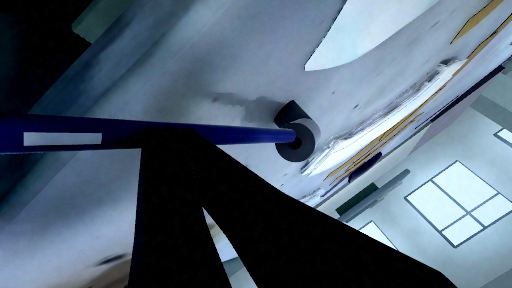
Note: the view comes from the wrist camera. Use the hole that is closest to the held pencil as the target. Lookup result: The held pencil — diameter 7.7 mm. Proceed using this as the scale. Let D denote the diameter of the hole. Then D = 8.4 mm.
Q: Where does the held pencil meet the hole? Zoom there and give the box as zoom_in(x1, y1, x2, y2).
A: zoom_in(240, 70, 340, 170)
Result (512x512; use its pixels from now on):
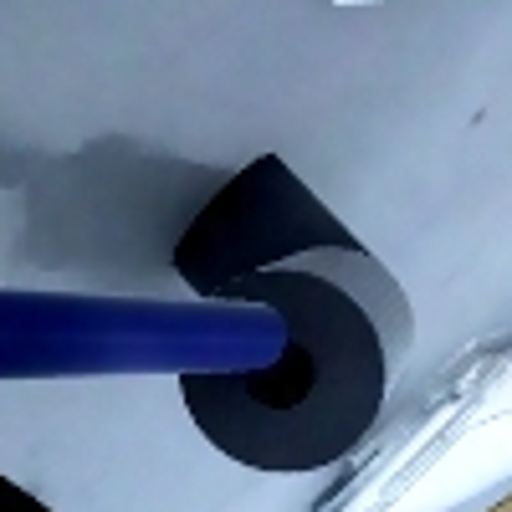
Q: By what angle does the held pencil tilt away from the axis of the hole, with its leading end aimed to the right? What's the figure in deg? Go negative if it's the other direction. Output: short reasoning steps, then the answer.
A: Leading end at (265, 336)
30 mm back along its center line: (108, 335)
If it were straight, that would be at (196, 382)
The difference has a component of 94.0 px to the left
At about 10.54 px/mm, that's 94.0 / 10.54 = 8.9 mm
Its tail end leans asin(8.9 / 30) = 17° that way, so its leading end points to the right
Final answer: +17
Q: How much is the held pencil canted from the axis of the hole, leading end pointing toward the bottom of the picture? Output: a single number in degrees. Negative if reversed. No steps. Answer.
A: +7
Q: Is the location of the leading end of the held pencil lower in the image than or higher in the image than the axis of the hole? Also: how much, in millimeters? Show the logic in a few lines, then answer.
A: Leading end at (265, 336), hole at (278, 373)
Gap along the axis ≈ 5.0 mm
Pushed straight in, it lands at (273, 330)
Its miss has a component of 42.8 px toward the top of the picture
Scale that way ≈ 8.33 px/mm
Offset = 42.8 / 8.33 = 5.1 mm
Final answer: higher, 5.1 mm
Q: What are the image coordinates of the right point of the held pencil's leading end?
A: (292, 337)
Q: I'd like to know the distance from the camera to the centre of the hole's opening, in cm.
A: 13.3 cm
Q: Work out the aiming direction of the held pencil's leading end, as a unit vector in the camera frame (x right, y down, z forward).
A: [0.62, -0.03, 0.79]
